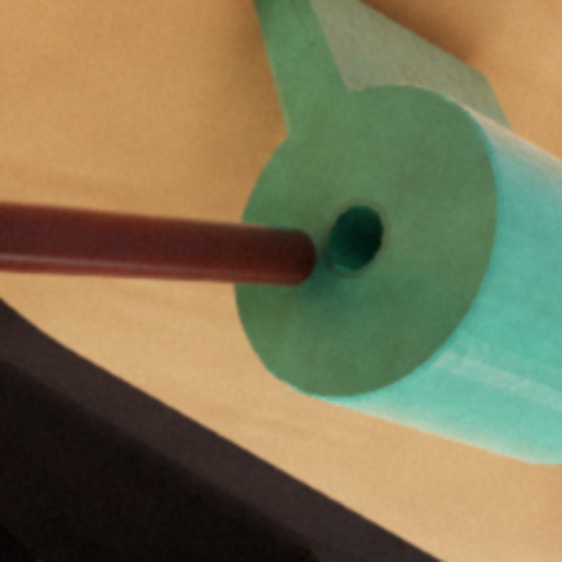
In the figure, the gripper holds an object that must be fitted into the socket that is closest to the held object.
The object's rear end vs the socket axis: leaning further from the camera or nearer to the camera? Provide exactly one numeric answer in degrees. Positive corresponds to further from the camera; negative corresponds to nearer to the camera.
-6
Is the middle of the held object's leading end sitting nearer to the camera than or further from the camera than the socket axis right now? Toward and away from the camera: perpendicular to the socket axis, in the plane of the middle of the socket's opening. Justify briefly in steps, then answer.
Leading end at (292, 256), socket at (355, 238)
Gap along the axis ≈ 1.8 mm
Pushed straight in, it lands at (303, 261)
Its miss has a component of 38.9 px further from the camera
Scale that way ≈ 6.91 px/mm
Offset = 38.9 / 6.91 = 5.6 mm
So: Further
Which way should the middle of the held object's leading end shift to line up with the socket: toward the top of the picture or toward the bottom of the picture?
Up
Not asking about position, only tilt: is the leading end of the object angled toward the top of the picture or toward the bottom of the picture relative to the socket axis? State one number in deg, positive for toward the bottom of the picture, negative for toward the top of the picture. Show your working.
Leading end at (292, 256)
30 mm back along its center line: (96, 243)
If it were straight, that would be at (94, 179)
The difference has a component of 57.8 px toward the bottom of the picture
At about 10.39 px/mm, that's 57.8 / 10.39 = 5.6 mm
Its rear end leans asin(5.6 / 30) = 11° that way, so its leading end points toward the top of the picture
So: -11
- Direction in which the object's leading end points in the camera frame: [0.73, 0.03, 0.69]
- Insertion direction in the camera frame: [0.73, 0.24, 0.64]
